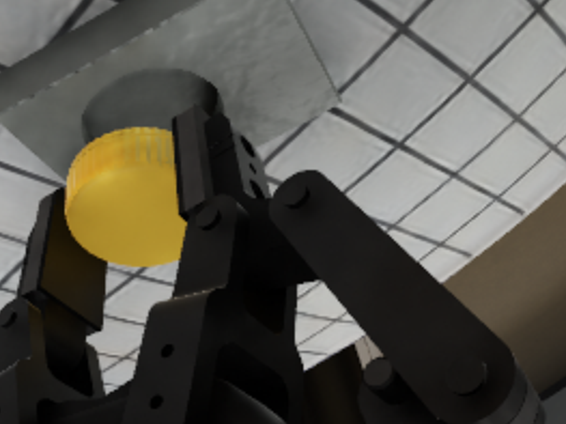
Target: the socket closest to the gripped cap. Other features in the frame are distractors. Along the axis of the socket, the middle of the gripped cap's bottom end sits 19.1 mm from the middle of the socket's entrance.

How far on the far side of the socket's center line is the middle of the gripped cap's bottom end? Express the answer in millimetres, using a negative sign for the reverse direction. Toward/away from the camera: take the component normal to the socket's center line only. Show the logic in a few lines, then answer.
Leading end at (141, 185), socket at (153, 123)
Gap along the axis ≈ 19.1 mm
Pushed straight in, it lands at (133, 134)
Its miss has a component of 7.1 px away from the camera
Scale that way ≈ 2.4 px/mm
Offset = 7.1 / 2.4 = 3.0 mm
Answer: 3.0
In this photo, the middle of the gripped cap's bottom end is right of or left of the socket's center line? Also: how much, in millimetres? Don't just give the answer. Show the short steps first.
Leading end at (141, 185), socket at (153, 123)
Gap along the axis ≈ 19.1 mm
Pushed straight in, it lands at (133, 134)
Its miss has a component of 21.8 px left
Scale that way ≈ 3.48 px/mm
Offset = 21.8 / 3.48 = 6.3 mm
Answer: 6.3 mm left
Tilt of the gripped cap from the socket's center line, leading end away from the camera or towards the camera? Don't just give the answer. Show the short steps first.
Leading end at (141, 185)
10 mm back along its center line: (142, 211)
If it were straight, that would be at (146, 214)
The difference has a component of 3.7 px towards the camera
At about 2.29 px/mm, that's 3.7 / 2.29 = 1.6 mm
Its tail end leans asin(1.6 / 10) = 9° that way, so its leading end points away from the camera
Answer: Away
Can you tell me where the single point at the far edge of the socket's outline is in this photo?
(161, 169)
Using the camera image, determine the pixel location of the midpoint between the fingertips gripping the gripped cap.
(138, 187)
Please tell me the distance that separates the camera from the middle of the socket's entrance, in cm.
18.0 cm
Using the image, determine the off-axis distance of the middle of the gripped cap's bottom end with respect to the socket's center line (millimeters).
6.9
